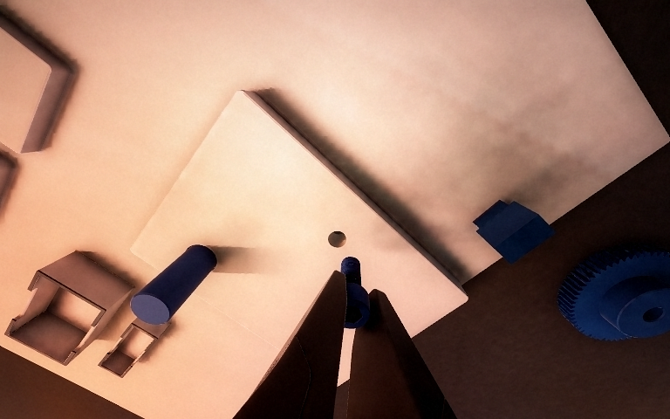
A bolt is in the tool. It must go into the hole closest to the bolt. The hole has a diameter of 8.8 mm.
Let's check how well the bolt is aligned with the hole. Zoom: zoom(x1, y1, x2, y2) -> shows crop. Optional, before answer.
zoom(280, 200, 400, 320)
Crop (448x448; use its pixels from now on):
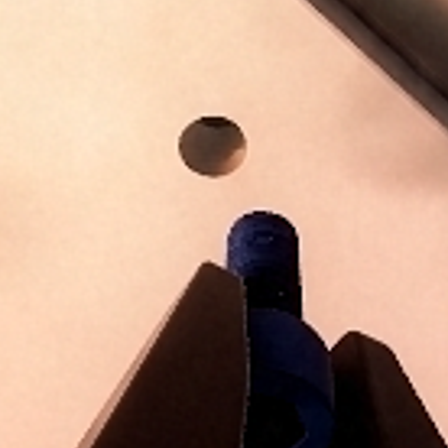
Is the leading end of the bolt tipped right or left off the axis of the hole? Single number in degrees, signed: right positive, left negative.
1
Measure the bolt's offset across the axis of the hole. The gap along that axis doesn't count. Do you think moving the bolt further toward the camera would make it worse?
No
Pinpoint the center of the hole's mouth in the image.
(213, 147)
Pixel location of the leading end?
(262, 238)
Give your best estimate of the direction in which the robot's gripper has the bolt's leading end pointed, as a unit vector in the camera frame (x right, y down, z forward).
[0.06, -0.36, 0.93]
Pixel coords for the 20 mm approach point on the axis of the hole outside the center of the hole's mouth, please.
(206, 234)
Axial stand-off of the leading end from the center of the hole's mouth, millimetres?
17.6 mm
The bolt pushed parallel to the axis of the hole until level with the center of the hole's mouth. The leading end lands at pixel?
(261, 161)
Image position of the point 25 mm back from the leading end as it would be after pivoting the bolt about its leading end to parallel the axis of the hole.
(265, 400)
